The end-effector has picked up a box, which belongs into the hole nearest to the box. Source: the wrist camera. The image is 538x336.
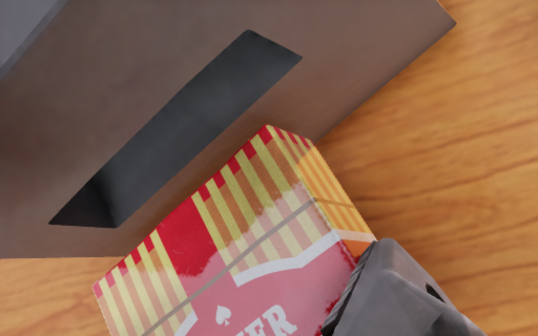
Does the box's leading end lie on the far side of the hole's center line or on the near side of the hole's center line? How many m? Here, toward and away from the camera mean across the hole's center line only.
far side, 0.0177 m
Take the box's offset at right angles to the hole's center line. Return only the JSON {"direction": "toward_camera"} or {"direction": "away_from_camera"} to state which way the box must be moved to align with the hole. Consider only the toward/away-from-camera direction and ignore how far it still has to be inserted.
{"direction": "toward_camera"}
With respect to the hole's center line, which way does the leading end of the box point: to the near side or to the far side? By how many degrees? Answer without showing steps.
far side, 3°
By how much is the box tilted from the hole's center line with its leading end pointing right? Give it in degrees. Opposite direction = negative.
0
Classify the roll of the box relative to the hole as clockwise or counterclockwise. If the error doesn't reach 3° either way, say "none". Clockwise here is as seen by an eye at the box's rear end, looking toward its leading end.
none
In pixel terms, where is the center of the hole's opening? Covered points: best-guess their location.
(171, 142)
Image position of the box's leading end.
(197, 213)
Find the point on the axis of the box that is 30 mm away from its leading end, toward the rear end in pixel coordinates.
(250, 315)
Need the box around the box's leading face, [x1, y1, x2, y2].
[87, 120, 310, 286]
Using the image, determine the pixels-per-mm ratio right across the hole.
4.2
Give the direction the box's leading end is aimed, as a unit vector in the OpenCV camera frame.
[-0.47, -0.77, 0.44]
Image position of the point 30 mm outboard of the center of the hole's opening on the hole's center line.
(228, 248)
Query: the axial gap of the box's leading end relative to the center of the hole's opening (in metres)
0.0118 m
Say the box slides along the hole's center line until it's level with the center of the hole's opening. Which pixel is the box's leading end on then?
(177, 176)
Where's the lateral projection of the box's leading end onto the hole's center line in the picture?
(192, 182)
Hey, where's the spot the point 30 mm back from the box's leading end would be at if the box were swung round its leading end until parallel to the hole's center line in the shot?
(251, 317)
